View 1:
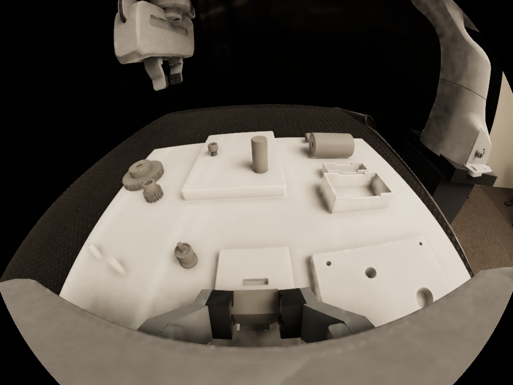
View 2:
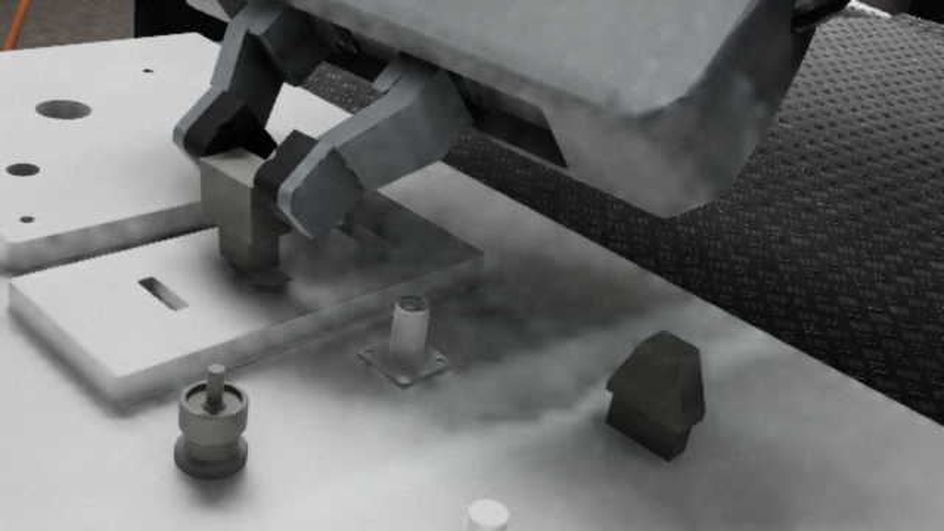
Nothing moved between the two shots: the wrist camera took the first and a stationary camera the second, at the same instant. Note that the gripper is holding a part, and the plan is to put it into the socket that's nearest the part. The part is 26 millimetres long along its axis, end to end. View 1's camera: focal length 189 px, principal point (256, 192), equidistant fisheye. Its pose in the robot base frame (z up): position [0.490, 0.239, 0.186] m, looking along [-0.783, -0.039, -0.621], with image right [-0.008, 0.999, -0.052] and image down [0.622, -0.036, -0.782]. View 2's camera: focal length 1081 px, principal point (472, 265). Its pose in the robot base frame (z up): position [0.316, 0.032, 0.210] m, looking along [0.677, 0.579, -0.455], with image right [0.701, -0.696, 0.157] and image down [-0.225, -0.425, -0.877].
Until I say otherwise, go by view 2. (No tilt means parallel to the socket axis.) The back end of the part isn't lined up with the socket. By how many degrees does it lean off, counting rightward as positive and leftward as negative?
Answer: -4°
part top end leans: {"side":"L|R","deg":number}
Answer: {"side":"L","deg":4}
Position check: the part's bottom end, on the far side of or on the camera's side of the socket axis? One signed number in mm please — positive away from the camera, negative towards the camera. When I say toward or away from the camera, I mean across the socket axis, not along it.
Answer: 1
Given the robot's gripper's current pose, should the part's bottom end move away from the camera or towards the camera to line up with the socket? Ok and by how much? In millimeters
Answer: Towards, 1 mm
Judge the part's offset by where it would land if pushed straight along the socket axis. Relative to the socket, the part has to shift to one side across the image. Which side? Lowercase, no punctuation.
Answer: right
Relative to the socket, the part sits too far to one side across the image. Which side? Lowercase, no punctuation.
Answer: left
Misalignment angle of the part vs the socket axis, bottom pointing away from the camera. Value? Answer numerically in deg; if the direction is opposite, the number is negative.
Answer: 1
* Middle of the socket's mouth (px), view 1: (253, 322)
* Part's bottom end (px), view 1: (257, 318)
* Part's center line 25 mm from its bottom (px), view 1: (255, 302)
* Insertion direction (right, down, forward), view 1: [0.05, 0.78, 0.62]
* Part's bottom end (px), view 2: (246, 258)
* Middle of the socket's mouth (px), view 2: (256, 268)
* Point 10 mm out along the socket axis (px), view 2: (259, 234)
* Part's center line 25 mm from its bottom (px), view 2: (245, 169)
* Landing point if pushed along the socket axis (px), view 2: (246, 266)
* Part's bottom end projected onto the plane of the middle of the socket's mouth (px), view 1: (257, 319)
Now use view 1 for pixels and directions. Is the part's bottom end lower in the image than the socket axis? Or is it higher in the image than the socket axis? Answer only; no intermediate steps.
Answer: Higher
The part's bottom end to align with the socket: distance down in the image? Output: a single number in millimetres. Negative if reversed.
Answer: 2
